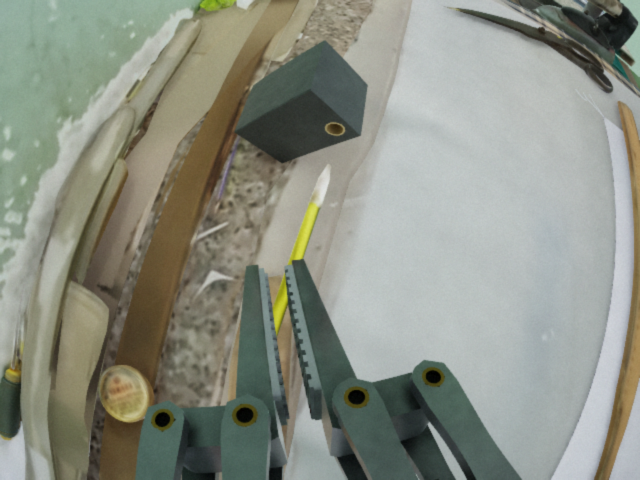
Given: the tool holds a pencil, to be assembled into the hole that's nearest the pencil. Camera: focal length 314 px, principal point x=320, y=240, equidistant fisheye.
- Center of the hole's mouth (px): x=334, y=129
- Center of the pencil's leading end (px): x=329, y=165
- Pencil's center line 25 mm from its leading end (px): x=313, y=209
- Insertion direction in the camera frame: [0.17, -0.94, 0.30]
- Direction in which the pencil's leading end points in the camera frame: [0.30, -0.90, 0.31]
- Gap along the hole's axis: 26.8 mm
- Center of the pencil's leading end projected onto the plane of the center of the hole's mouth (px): x=337, y=124

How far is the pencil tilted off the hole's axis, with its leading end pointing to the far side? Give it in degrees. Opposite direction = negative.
0.7

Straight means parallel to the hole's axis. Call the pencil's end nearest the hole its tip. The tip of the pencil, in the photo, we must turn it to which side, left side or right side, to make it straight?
left

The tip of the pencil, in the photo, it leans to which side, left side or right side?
right

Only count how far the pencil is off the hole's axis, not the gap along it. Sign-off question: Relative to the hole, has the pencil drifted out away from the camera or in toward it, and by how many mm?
In toward the camera, 4.8 mm
